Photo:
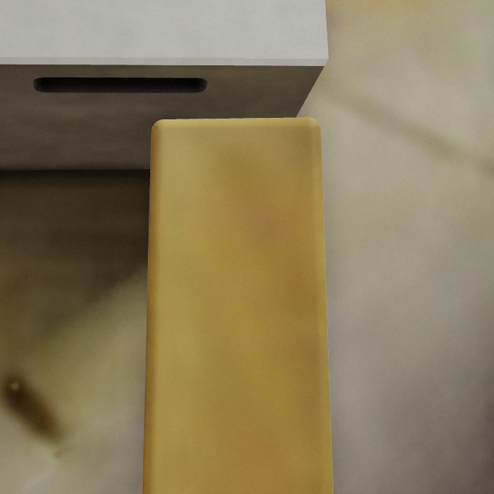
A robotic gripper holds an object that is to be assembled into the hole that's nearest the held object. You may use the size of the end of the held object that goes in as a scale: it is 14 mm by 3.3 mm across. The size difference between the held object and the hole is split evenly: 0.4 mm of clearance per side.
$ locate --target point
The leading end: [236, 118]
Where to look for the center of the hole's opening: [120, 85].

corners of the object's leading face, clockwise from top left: [151, 112], [322, 114], [317, 124], [151, 122]
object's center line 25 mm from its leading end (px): [237, 443]
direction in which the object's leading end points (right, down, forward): [-0.01, -0.98, 0.22]
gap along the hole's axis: 5 mm
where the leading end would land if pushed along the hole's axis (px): [233, 56]
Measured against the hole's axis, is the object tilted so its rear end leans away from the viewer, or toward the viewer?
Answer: away
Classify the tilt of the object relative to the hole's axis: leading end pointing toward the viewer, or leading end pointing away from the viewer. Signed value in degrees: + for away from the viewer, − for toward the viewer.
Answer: -3
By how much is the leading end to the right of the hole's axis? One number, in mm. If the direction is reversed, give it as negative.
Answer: 9
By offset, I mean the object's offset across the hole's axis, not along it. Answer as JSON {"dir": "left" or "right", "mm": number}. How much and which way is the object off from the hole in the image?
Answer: {"dir": "right", "mm": 9}
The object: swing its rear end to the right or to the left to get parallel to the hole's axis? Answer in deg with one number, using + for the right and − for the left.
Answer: 2
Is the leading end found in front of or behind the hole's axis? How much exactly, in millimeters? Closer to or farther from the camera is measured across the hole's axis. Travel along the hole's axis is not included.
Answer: in front, 7 mm
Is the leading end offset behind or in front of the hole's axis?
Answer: in front
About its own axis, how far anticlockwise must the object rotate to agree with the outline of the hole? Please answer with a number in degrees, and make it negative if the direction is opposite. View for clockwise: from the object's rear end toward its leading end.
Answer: -3
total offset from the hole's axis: 12 mm
